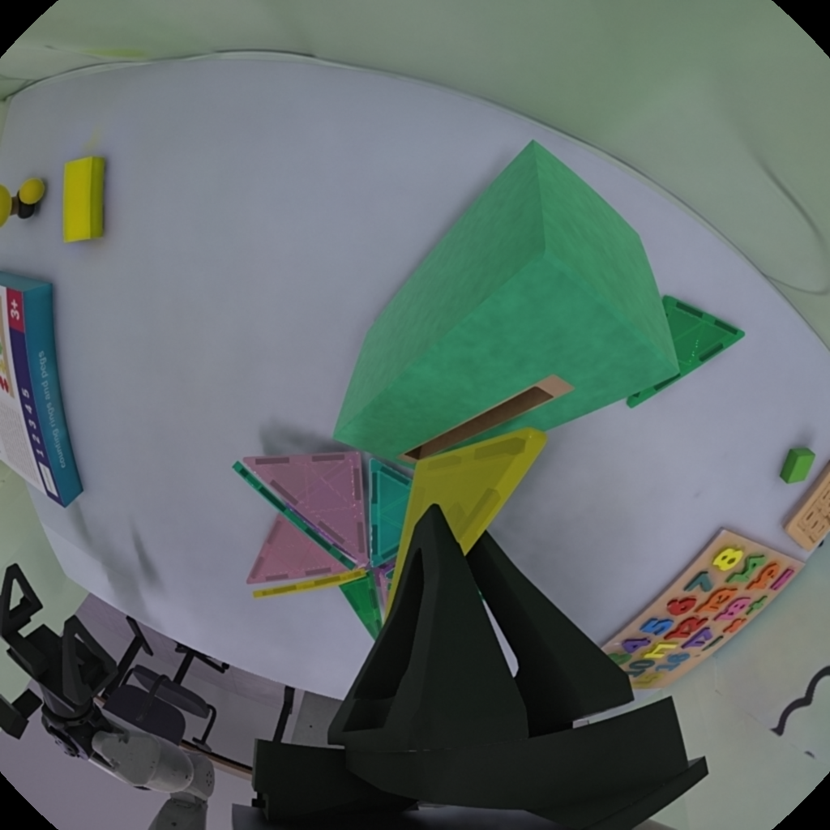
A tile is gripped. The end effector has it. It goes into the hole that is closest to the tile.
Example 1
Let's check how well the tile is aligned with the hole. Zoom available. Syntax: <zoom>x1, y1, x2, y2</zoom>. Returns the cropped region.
<zoom>290, 230, 640, 580</zoom>
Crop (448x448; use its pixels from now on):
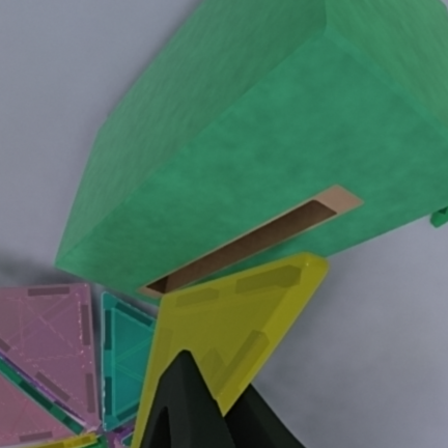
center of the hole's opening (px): (221, 258)
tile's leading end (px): (225, 281)
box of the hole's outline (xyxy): [144, 198, 338, 294]
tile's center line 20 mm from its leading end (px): (211, 361)
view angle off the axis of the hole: 64 degrees
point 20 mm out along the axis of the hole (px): (209, 332)
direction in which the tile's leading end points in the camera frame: [0.20, -0.93, 0.31]
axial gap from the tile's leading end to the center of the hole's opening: 7.1 mm
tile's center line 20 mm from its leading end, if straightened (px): (213, 359)
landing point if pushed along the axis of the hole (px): (229, 255)
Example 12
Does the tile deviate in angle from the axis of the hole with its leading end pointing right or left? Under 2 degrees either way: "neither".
neither
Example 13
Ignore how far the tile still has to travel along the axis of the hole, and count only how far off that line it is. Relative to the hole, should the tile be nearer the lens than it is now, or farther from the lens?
Farther
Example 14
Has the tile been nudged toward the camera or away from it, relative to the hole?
Toward it
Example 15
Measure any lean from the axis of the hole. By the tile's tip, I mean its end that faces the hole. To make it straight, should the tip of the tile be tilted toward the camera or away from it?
The tip should be tilted 9° away from the camera.
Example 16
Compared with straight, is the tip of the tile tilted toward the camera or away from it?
The tip is tilted 9° toward the camera.
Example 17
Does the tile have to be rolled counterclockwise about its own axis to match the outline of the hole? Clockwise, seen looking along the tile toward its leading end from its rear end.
no
